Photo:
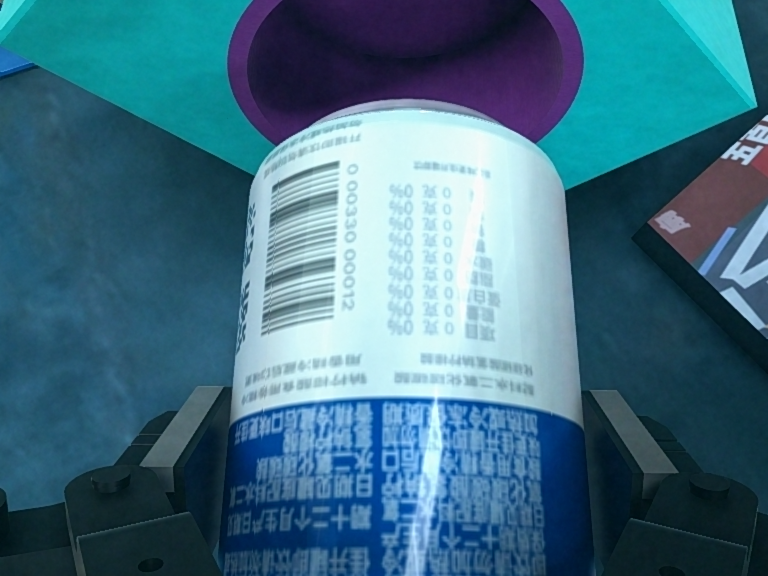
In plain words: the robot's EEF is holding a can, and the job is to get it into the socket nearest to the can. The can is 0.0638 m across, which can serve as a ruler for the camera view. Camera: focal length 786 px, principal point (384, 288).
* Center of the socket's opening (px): (404, 86)
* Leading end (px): (406, 165)
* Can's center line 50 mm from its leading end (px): (405, 397)
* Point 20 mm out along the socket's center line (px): (404, 160)
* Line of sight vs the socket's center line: 50°
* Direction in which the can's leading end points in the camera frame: [0.01, -0.93, 0.37]
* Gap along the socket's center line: 21.2 mm
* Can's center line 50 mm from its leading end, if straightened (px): (406, 392)
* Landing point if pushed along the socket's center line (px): (406, 86)

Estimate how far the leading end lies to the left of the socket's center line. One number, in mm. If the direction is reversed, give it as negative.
-0.4

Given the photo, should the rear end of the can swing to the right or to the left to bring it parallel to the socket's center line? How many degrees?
0°

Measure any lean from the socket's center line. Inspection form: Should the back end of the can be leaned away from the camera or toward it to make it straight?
The back end should be leaned 4° toward the camera.

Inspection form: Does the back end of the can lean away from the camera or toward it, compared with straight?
The back end leans 4° away from the camera.
